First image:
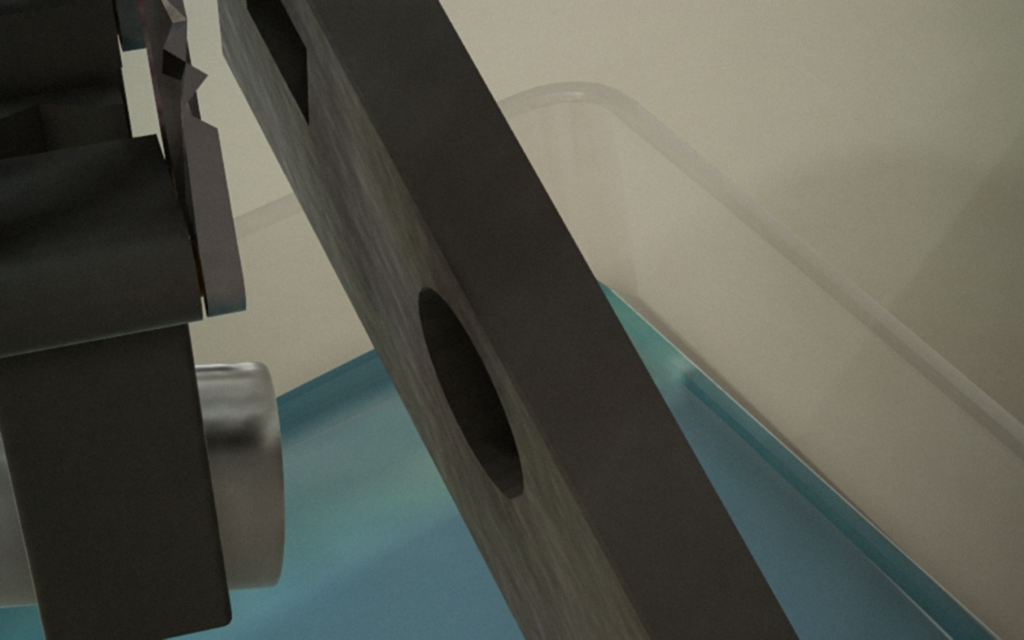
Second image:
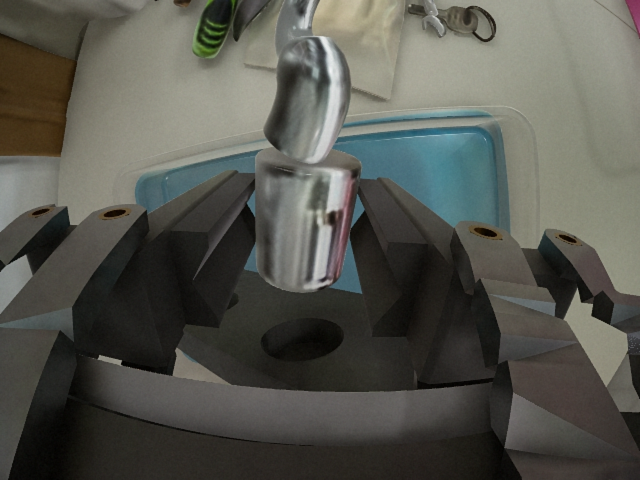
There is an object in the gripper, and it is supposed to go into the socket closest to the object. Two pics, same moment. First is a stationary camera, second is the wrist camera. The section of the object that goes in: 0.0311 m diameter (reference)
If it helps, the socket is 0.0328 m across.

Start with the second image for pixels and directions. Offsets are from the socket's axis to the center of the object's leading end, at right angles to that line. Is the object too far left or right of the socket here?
right
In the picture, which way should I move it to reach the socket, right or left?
left
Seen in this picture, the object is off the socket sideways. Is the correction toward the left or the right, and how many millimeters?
Toward the left, 2.3 mm
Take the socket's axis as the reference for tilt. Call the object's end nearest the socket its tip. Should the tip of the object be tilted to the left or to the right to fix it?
The tip should be tilted to the right.
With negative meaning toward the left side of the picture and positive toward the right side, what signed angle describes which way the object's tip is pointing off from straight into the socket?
-9°
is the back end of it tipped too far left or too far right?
right
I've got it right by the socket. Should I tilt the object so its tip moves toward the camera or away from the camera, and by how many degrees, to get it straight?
Tip toward the camera, 18°
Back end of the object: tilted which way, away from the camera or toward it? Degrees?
Toward the camera, 18°
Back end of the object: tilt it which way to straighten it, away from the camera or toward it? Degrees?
Away from the camera, 18°
